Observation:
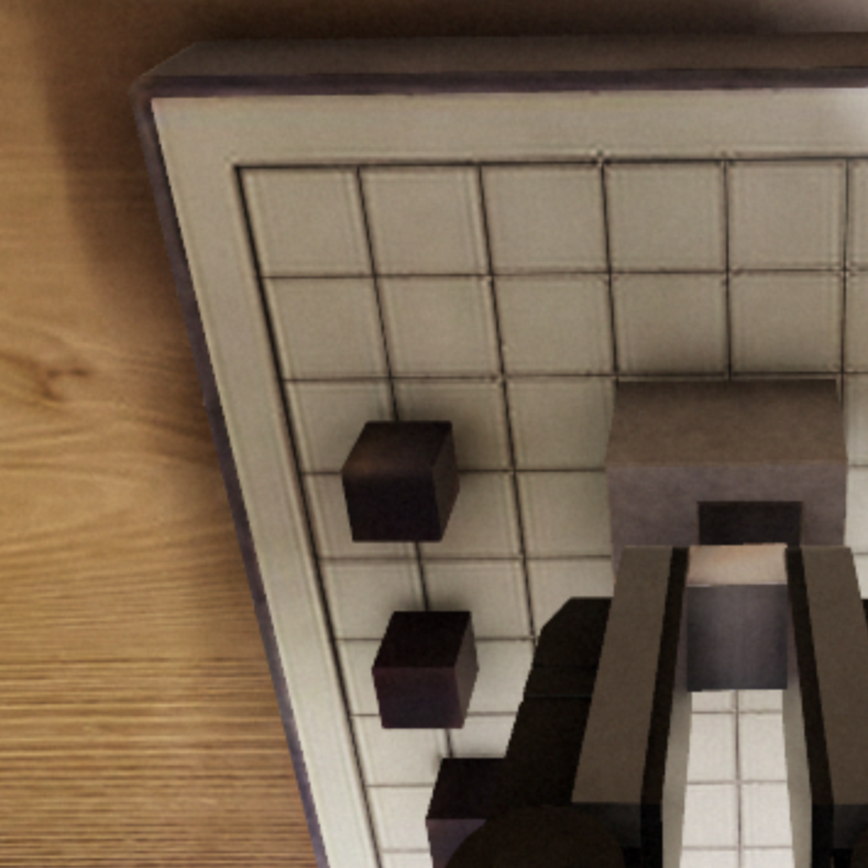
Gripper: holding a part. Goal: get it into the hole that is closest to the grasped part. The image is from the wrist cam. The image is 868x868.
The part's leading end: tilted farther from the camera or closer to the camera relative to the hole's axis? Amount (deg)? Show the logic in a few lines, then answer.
If it were straight, the part would be seen about 41° from end-on
It's seen about 23° from end-on
Its rear end leans 41 - 23 = 18° closer to the camera, so its leading end points farther from the camera
Answer: 18° farther
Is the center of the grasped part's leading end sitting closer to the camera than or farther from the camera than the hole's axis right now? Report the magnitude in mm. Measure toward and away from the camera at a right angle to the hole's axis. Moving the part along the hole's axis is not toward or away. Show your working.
Leading end at [736, 593], hole at [750, 544]
Gap along the axis ≈ 7.7 mm
Pushed straight in, it lands at [736, 547]
Its miss has a component of 2.4 px farther from the camera
Scale that way ≈ 7.07 px/mm
Offset = 2.4 / 7.07 = 0.3 mm
Answer: 0.3 mm farther
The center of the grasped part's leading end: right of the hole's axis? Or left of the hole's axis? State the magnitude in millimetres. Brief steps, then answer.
Leading end at [736, 593], hole at [750, 544]
Gap along the axis ≈ 7.7 mm
Pushed straight in, it lands at [736, 547]
Its miss has a component of 13.4 px left
Scale that way ≈ 8.81 px/mm
Offset = 13.4 / 8.81 = 1.5 mm
Answer: 1.5 mm left
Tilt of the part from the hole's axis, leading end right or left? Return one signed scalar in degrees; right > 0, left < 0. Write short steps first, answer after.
Leading end at [736, 593]
10 mm back along its center line: [736, 635]
If it were straight, that would be at [736, 663]
The difference has a component of 0.3 px left
At about 10.07 px/mm, that's 0.3 / 10.07 = 0.0 mm
Its rear end leans asin(0.0 / 10) = 0° that way
Answer: 0
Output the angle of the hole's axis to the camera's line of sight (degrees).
39
